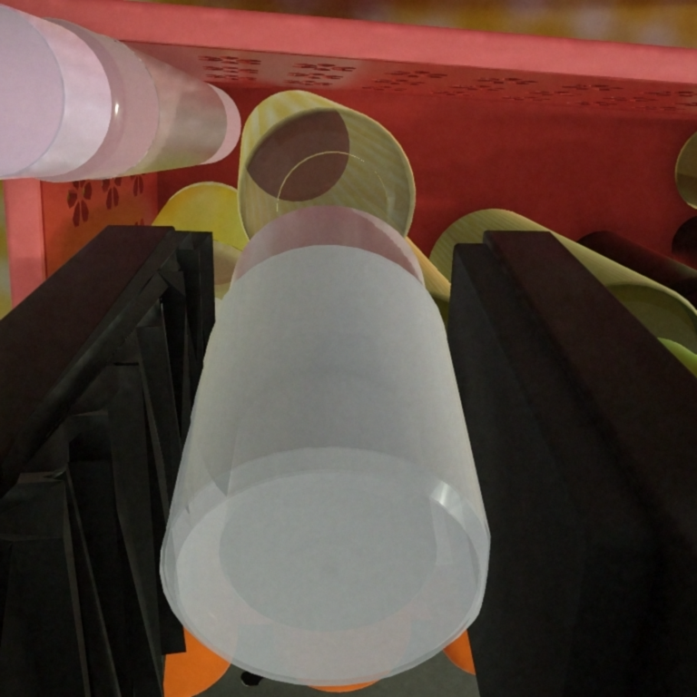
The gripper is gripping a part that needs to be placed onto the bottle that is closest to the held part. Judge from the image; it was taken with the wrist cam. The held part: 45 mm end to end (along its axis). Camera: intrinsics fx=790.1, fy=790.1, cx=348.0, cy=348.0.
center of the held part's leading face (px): x=328, y=296
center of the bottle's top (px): x=333, y=209
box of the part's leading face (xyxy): [231, 205, 424, 376]
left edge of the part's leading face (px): x=231, y=295
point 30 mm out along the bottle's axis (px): x=359, y=252
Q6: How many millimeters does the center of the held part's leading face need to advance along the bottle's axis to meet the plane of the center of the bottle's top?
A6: Hard to tell when looking along the axis: roughly 30 to 44 mm. A look from the side would settle it.
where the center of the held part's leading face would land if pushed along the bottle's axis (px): x=305, y=234
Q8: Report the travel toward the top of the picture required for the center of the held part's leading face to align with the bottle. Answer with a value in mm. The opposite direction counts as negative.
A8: +4.0
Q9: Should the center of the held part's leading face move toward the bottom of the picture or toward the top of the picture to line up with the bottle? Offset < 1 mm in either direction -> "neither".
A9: up
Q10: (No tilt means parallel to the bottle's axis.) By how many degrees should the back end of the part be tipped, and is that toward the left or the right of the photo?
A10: 6°, toward the right.
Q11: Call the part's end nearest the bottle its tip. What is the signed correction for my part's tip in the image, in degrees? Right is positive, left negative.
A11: -6°
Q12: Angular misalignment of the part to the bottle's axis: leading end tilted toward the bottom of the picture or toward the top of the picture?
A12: up
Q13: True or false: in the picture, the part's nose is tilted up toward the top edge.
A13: True
